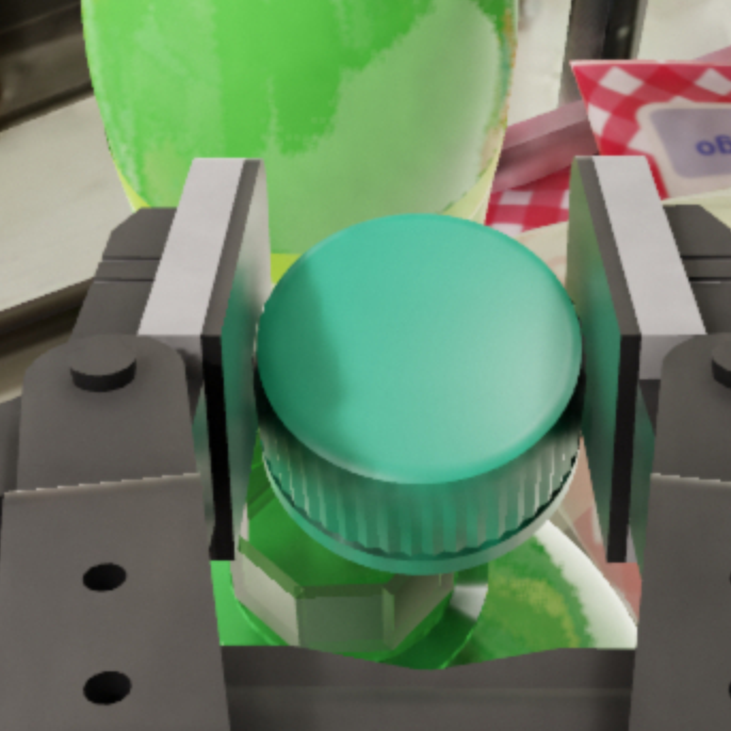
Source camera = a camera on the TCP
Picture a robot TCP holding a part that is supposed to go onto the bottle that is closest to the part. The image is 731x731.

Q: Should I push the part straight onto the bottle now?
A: No. Swing the part's back end 3° further from the camera, pivoting on its bottom. Shift the part 8.3 mm to the left and 2.0 mm further from the camera. Then push it straight on.

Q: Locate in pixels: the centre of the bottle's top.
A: (339, 493)

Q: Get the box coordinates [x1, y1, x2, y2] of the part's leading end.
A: [261, 299, 579, 575]

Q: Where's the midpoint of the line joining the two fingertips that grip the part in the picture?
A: (419, 273)

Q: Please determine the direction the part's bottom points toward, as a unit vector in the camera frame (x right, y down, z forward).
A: [0.05, 0.62, 0.79]

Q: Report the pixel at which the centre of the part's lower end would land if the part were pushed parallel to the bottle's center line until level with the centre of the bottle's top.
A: (417, 509)
